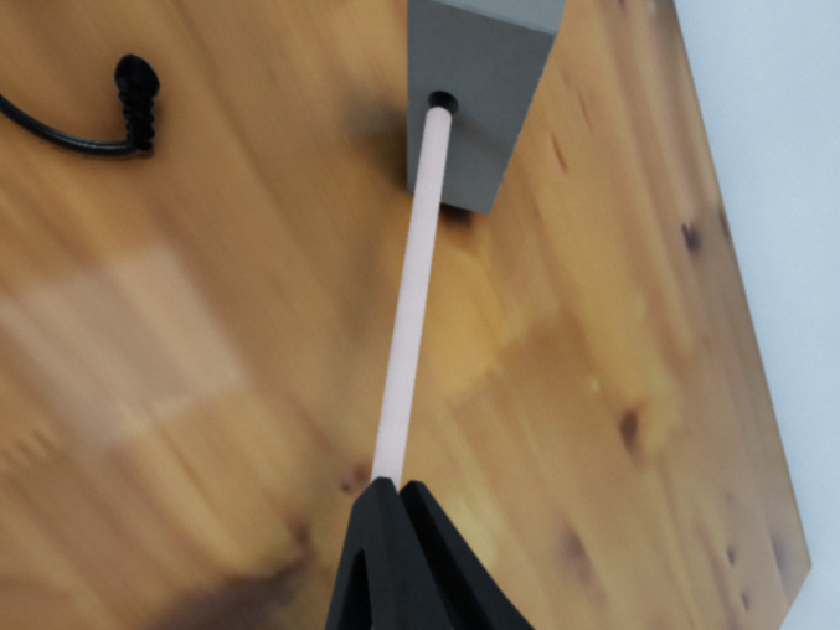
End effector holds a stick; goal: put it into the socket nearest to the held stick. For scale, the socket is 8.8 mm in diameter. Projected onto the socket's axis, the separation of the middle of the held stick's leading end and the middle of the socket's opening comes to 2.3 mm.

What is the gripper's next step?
Tilt the stick's rear end 5° left and 5° to the far side, pivoting on its leading end. Shift the stick 2 mm to the near side. Then guide it straight in.

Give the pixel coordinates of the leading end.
[439, 116]

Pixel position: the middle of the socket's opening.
[443, 103]

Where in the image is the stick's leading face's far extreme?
[436, 125]

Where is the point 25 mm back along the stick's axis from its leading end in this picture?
[427, 194]

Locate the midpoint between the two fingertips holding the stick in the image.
[387, 490]

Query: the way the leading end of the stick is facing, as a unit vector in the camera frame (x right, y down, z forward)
[0.13, -0.98, 0.18]

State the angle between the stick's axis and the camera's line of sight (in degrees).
48

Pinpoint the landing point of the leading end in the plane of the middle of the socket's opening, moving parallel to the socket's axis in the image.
[441, 109]

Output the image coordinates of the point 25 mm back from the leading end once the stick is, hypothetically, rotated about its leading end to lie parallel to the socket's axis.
[418, 196]
